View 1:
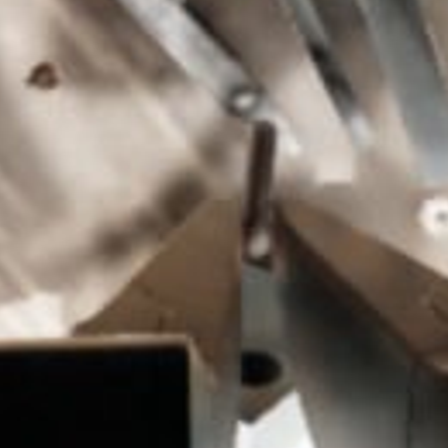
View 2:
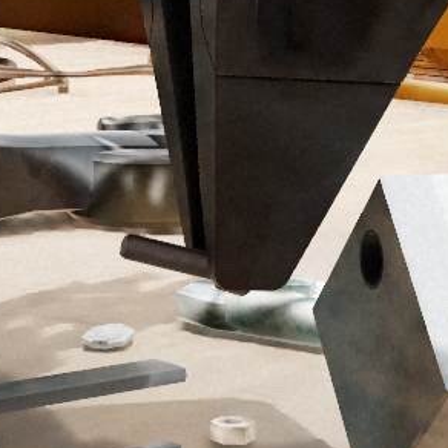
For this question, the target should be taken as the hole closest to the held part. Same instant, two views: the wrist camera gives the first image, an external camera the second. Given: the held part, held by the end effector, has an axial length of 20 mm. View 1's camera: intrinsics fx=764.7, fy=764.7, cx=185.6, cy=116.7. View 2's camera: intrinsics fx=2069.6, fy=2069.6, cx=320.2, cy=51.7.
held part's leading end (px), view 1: x=251, y=244
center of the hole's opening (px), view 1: x=251, y=368
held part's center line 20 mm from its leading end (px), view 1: x=263, y=126
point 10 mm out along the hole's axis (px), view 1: x=252, y=309
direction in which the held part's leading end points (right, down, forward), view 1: [-0.04, 0.86, 0.51]
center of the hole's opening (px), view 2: x=371, y=259
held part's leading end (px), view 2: x=250, y=275
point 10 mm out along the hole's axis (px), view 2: x=310, y=261
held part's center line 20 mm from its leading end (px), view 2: x=124, y=246
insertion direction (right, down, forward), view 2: [0.93, 0.00, 0.37]
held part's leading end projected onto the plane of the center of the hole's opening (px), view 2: x=371, y=270
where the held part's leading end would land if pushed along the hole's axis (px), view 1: x=250, y=361
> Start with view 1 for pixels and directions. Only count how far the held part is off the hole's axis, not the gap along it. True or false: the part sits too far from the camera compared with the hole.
True
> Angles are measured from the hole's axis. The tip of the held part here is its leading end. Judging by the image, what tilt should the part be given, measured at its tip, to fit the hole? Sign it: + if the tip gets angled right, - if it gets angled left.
4°
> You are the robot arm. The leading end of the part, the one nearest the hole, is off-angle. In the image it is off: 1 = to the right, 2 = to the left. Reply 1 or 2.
2
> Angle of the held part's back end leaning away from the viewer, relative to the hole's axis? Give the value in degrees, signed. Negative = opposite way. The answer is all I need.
-14
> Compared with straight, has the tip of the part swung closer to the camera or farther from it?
farther
